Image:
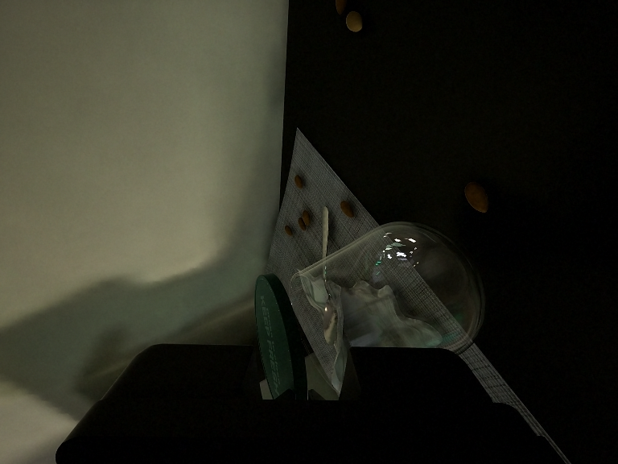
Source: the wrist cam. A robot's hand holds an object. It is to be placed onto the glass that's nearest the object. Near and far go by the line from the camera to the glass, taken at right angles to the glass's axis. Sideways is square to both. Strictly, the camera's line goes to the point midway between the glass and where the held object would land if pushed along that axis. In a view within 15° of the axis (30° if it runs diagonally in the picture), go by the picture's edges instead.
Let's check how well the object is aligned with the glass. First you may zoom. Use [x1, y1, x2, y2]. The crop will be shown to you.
[200, 190, 460, 450]
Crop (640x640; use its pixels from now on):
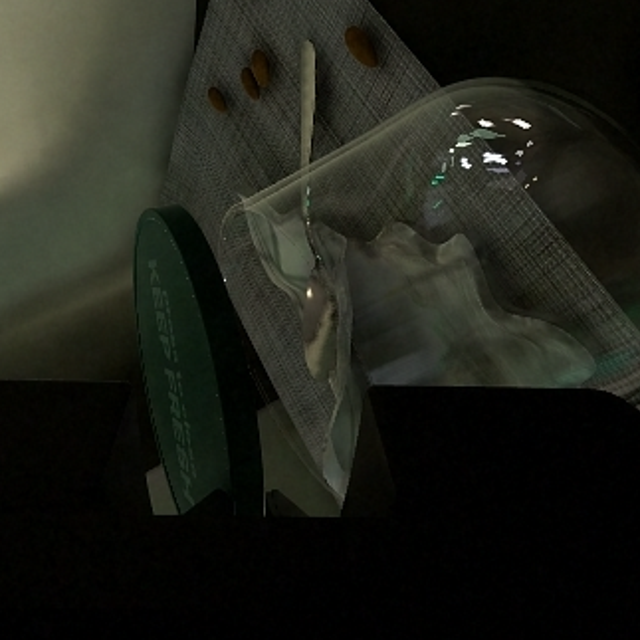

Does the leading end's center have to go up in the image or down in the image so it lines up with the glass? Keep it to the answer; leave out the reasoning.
down

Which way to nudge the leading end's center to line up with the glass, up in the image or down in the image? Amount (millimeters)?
down, 6 mm

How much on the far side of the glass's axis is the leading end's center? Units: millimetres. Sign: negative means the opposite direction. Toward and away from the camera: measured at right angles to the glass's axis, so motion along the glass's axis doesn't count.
31

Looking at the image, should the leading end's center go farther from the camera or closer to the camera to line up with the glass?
closer

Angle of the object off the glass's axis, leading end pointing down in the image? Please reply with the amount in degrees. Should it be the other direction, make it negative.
11

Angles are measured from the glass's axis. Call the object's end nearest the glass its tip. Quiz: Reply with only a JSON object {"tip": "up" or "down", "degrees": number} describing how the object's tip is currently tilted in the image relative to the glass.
{"tip": "down", "degrees": 11}
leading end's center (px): [197, 371]
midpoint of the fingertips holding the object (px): [244, 507]
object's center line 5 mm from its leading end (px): [179, 376]
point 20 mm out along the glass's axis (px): [209, 392]
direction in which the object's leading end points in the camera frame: [0.92, -0.11, 0.39]
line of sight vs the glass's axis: 70°
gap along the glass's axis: 14 mm
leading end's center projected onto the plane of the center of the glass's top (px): [243, 348]
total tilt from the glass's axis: 11°
